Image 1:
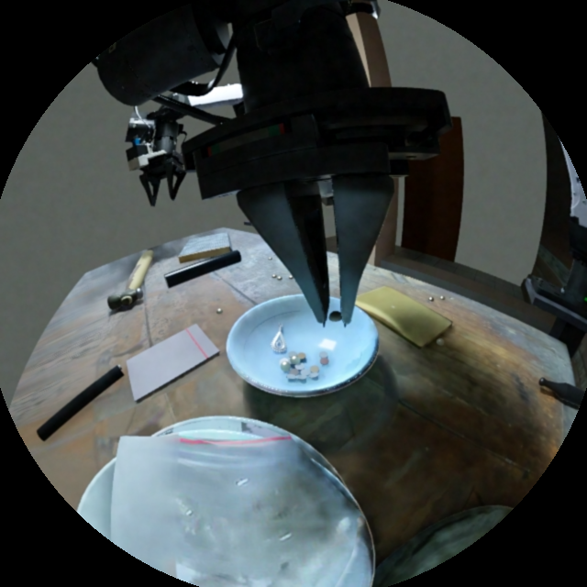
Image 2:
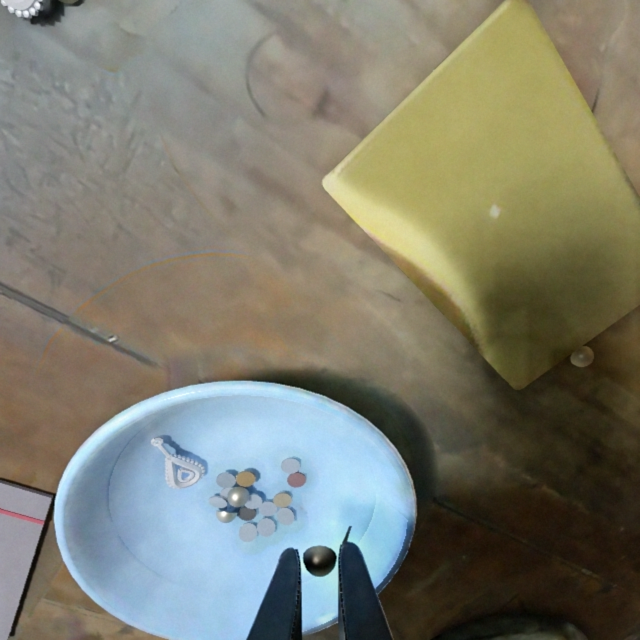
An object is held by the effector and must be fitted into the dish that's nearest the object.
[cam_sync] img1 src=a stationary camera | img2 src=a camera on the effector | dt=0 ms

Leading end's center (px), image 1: (335, 317)
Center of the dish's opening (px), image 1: (302, 330)
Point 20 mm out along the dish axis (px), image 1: (301, 301)
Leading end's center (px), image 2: (319, 557)
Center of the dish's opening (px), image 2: (243, 538)
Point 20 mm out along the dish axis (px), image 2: (234, 624)
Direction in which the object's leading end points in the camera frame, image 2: [0.01, -0.40, 0.92]
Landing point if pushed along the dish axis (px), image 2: (316, 522)
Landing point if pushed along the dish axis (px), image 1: (334, 330)

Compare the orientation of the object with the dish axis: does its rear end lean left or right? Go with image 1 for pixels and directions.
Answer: Left

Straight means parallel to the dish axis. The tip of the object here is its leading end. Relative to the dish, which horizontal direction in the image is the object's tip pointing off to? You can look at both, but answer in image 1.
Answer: Right

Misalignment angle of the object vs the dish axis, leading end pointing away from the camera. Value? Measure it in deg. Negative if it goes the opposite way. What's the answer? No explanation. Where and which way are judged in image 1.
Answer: 1

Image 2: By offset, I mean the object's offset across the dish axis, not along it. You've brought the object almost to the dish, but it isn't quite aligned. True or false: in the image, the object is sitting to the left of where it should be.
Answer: False

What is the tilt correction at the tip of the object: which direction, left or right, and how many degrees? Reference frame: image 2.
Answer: Left, 5°

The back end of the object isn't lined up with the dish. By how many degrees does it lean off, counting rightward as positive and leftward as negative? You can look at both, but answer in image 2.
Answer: -5°
